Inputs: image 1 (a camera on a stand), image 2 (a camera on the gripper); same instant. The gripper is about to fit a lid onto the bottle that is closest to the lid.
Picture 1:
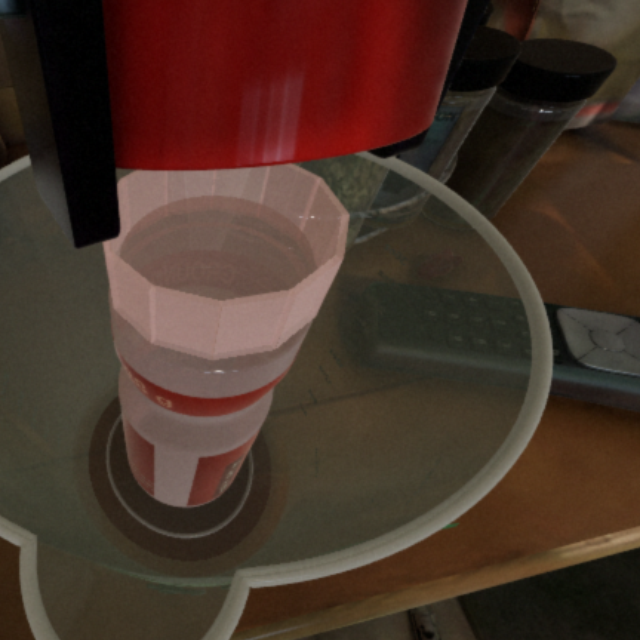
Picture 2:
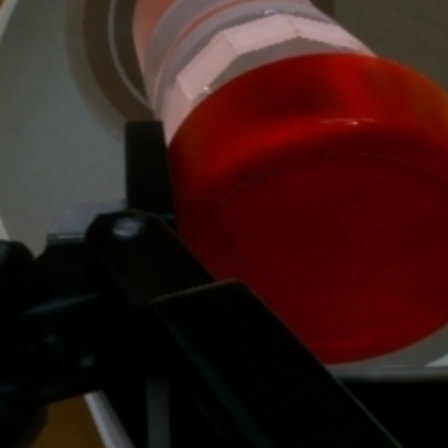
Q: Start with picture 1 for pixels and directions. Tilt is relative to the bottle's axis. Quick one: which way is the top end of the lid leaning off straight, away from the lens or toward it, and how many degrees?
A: Away from the lens, 18°

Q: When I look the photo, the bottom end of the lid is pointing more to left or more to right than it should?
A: right
